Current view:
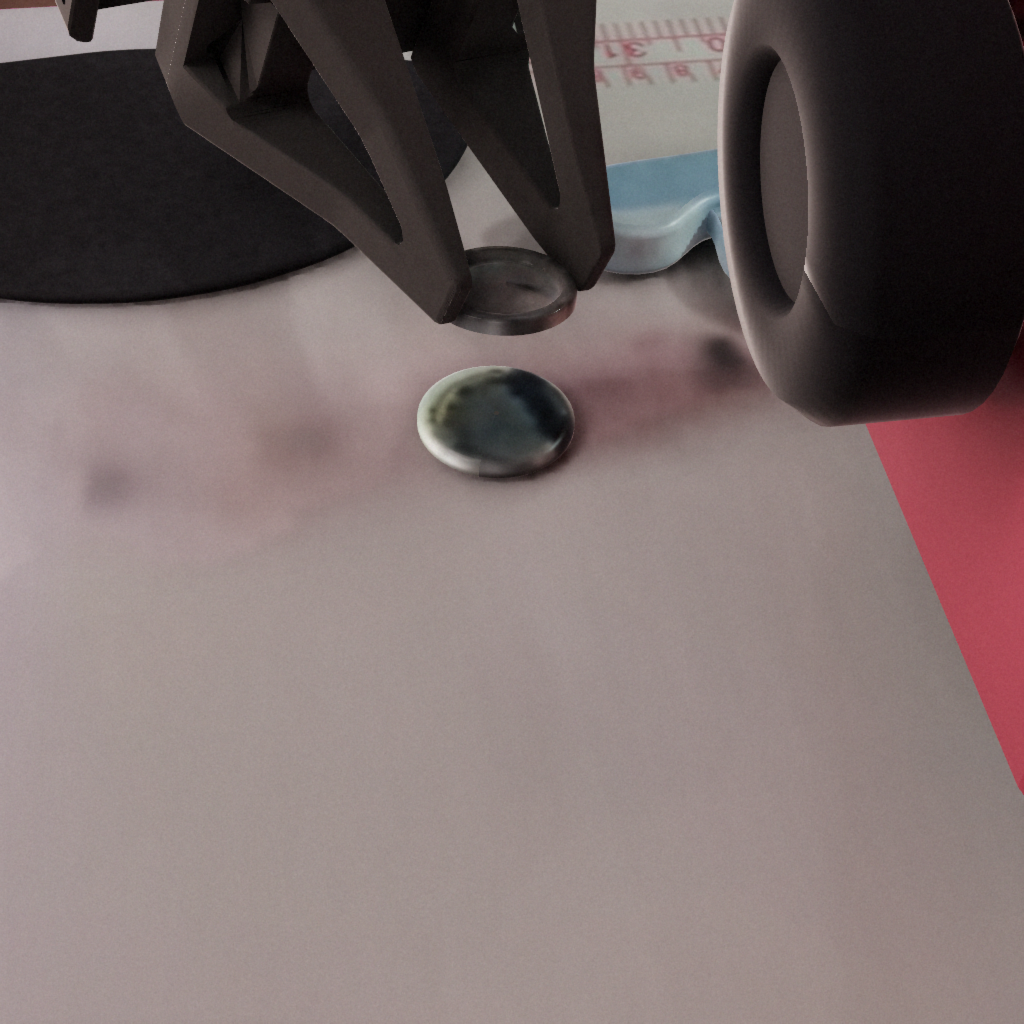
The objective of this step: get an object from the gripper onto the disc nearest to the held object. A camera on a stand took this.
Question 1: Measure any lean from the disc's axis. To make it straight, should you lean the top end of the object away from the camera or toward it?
toward

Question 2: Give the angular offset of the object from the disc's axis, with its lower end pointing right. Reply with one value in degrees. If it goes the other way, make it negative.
0

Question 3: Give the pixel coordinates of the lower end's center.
[502, 296]

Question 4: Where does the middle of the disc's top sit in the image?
[496, 412]

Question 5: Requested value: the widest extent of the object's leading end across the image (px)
149 px

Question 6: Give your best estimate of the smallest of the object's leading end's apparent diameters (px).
77 px

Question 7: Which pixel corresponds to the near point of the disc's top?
[493, 466]

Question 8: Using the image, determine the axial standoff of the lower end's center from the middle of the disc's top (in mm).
28.8 mm

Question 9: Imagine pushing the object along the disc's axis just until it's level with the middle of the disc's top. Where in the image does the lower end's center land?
[497, 414]
